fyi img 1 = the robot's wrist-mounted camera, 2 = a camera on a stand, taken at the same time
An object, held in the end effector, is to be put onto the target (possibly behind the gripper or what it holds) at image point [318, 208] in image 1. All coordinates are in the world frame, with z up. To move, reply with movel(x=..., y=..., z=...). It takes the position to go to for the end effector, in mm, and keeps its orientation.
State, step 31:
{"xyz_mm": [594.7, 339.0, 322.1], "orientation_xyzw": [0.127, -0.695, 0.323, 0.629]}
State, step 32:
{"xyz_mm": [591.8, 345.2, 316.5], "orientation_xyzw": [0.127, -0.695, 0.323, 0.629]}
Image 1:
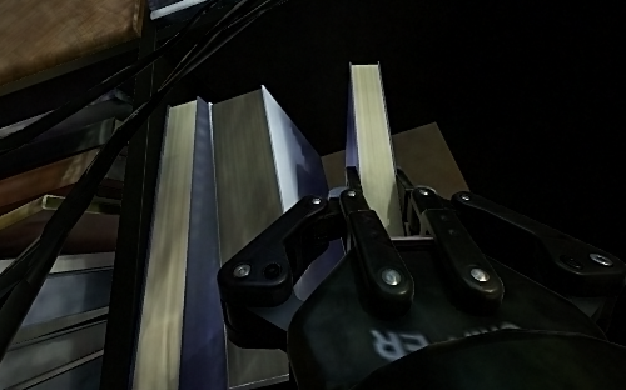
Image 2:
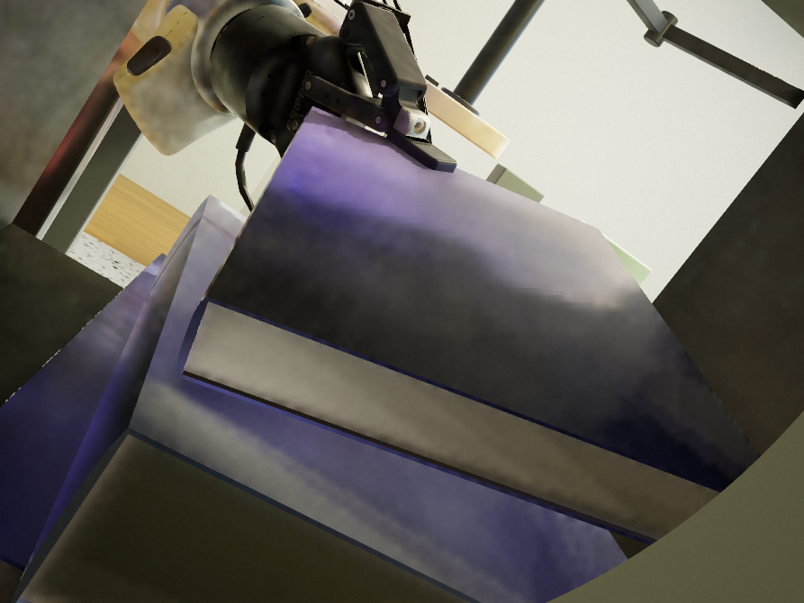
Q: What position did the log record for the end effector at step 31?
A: [594.7, 339.0, 322.1]
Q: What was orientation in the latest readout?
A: [0.127, -0.695, 0.323, 0.629]
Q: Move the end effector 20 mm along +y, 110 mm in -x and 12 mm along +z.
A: movel(x=481.8, y=365.2, z=328.5)
